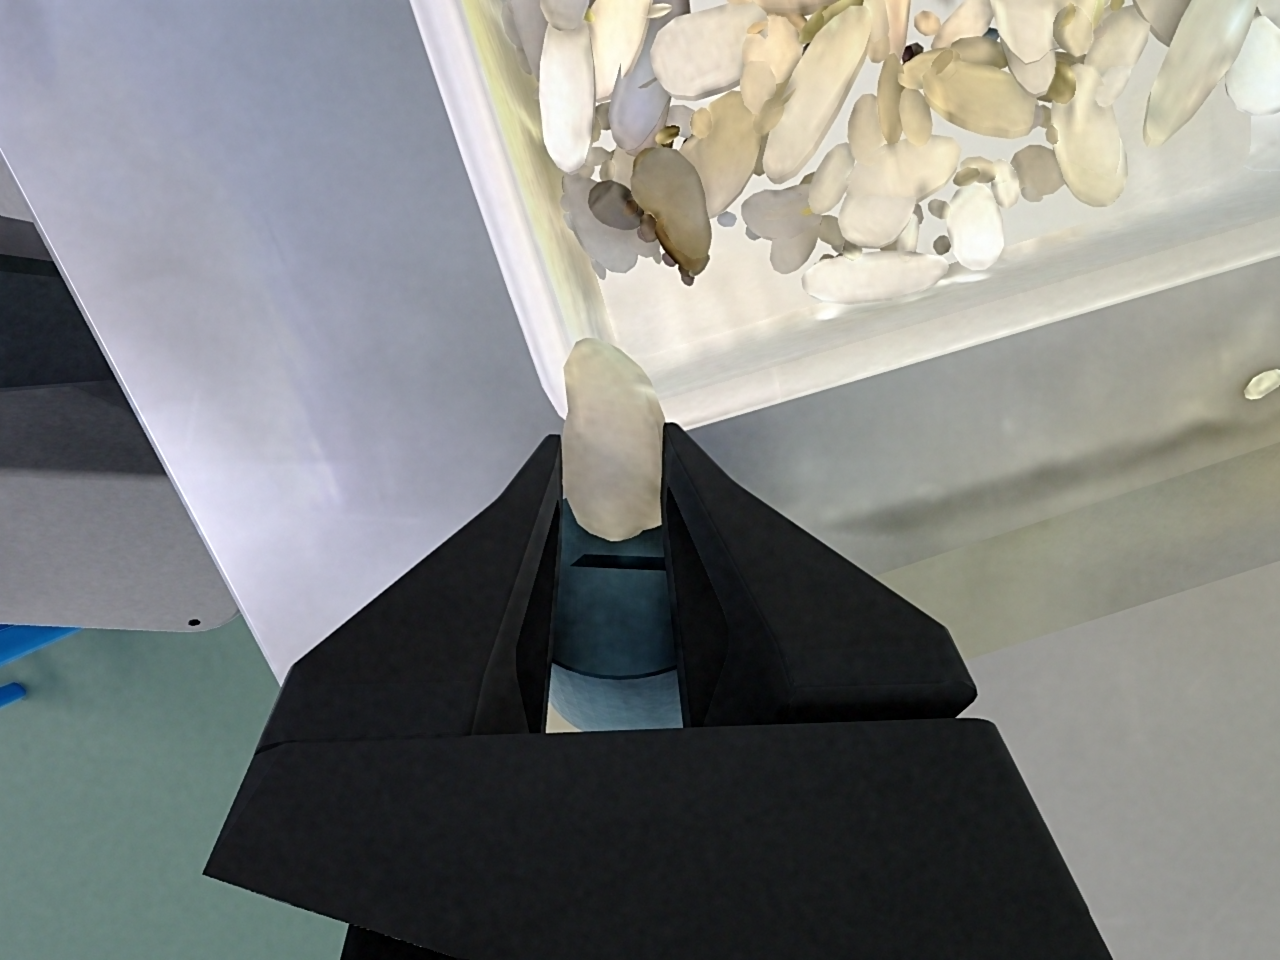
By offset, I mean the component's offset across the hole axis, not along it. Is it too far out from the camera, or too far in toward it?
Too far out from the camera, 5.1 mm.
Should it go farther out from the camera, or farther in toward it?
Farther in toward the camera, 5.1 mm.
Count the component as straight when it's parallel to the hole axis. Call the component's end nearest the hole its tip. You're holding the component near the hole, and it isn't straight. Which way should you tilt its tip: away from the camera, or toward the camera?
away
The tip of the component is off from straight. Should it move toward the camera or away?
away
